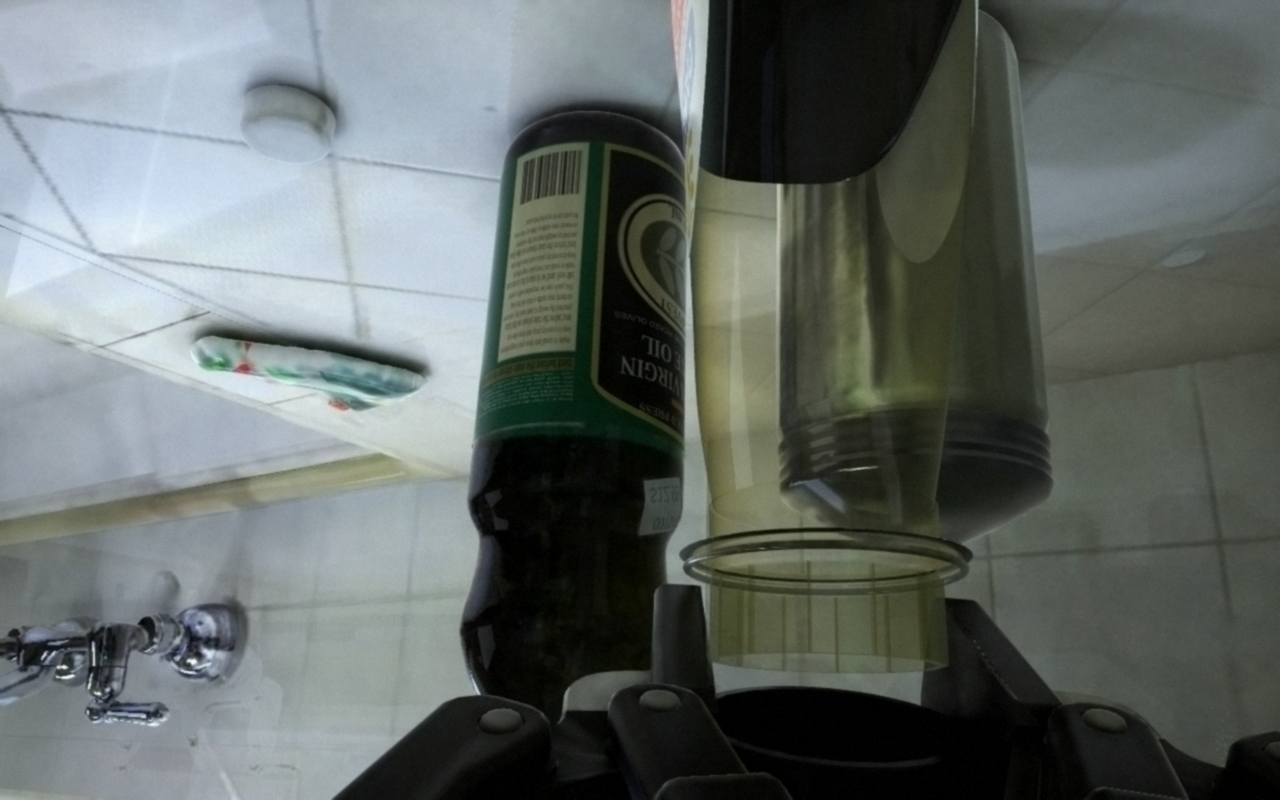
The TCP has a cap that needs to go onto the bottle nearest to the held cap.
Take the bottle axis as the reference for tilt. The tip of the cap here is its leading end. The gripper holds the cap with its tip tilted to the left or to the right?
The tip is tilted to the right.

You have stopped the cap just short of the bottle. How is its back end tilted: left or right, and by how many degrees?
Left, 4°

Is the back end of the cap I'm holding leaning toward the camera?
No.

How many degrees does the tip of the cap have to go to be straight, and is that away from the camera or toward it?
17°, away from the camera
